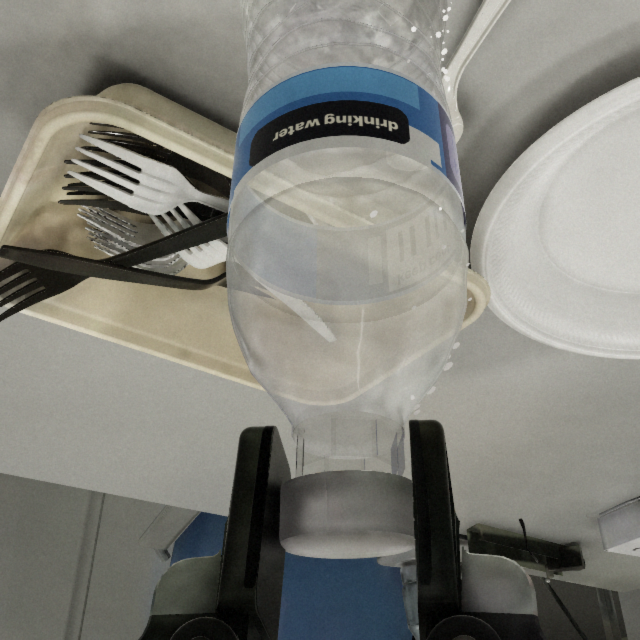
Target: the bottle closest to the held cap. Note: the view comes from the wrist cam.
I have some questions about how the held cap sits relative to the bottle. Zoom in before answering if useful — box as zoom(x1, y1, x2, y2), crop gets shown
zoom(220, 380, 440, 600)
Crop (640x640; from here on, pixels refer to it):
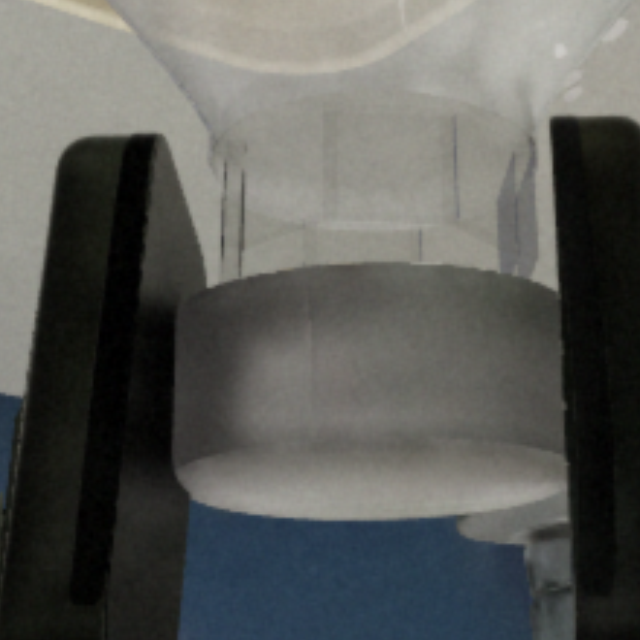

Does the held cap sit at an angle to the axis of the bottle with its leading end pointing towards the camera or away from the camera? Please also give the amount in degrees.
Towards, 6.0°

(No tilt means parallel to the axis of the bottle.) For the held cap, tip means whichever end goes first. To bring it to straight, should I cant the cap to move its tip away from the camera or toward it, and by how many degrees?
Tip away from the camera, 6.0°

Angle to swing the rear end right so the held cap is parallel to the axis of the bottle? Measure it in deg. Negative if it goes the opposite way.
-1.1
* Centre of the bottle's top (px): (373, 276)
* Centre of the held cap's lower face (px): (370, 314)
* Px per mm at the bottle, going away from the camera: 5.2
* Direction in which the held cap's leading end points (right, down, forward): [-0.01, -0.88, 0.47]
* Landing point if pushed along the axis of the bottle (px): (369, 274)
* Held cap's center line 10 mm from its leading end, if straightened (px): (371, 452)
